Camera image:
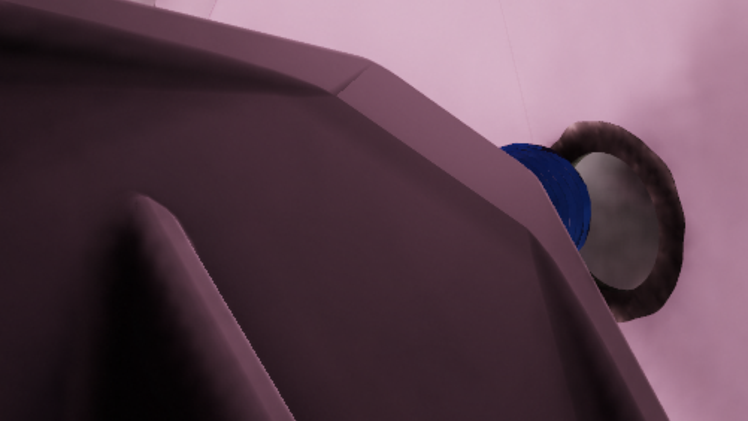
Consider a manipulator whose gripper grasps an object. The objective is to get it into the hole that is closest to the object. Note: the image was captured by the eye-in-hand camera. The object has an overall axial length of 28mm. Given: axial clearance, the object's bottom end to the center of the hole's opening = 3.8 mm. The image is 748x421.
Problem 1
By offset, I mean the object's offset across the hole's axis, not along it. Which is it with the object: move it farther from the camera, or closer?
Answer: Move it closer to the camera, 2 mm.
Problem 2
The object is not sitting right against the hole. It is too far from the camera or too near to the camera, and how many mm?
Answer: Too far from the camera, by 2 mm.
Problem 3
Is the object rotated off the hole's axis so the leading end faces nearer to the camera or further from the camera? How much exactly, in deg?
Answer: further, 27 degrees
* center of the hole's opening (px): [606, 222]
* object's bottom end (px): [528, 208]
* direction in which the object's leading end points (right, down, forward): [0.46, -0.12, 0.88]
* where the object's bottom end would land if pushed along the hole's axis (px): [573, 196]
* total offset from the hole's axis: 3 mm
